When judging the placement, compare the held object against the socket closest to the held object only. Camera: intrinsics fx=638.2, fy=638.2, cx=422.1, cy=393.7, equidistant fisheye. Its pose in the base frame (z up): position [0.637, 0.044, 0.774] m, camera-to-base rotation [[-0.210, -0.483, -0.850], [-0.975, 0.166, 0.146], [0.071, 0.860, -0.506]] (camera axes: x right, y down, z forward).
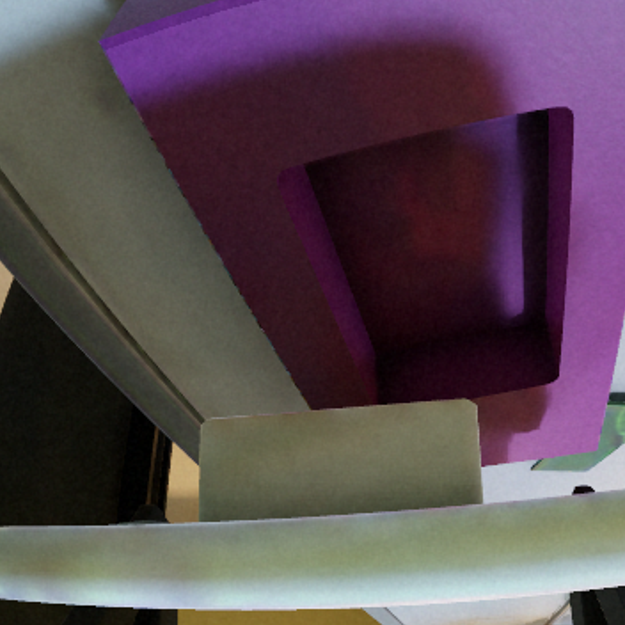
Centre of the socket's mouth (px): (450, 300)
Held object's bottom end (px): (357, 453)
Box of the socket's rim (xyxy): [288, 106, 573, 415]
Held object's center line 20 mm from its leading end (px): (363, 578)
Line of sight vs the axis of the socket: 51°
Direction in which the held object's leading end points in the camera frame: [-0.06, -0.95, 0.31]
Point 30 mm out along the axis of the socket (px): (473, 487)
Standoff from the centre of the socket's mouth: 16 mm
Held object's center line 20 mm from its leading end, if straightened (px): (362, 574)
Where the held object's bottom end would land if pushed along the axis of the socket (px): (356, 372)
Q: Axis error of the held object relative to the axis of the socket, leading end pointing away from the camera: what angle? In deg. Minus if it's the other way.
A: -12
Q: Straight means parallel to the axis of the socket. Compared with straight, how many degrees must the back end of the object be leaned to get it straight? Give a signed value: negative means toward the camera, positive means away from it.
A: -12°
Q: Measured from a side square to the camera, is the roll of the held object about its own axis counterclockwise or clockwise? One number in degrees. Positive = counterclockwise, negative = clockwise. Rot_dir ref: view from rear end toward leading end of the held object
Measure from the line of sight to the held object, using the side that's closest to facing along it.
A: 6
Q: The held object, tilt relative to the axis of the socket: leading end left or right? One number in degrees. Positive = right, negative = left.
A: 0
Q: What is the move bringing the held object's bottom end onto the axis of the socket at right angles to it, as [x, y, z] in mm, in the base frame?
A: [14.7, -19.3, 0.0]
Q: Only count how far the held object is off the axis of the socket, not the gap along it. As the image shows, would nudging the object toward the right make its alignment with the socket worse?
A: No
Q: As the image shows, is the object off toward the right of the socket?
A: No
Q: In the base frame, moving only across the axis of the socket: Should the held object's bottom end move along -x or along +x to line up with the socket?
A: +x
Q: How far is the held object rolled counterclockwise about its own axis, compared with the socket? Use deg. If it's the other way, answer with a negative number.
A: -7
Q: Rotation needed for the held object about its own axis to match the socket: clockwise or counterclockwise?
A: Counterclockwise
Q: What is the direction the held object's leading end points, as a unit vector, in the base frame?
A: [0.21, -0.05, -0.98]
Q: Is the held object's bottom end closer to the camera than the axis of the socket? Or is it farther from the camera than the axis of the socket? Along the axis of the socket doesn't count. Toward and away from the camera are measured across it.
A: Farther
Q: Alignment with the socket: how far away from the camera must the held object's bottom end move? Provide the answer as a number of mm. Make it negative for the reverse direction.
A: -18
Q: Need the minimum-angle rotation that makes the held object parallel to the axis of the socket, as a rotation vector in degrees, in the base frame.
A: [3, 12, 0]
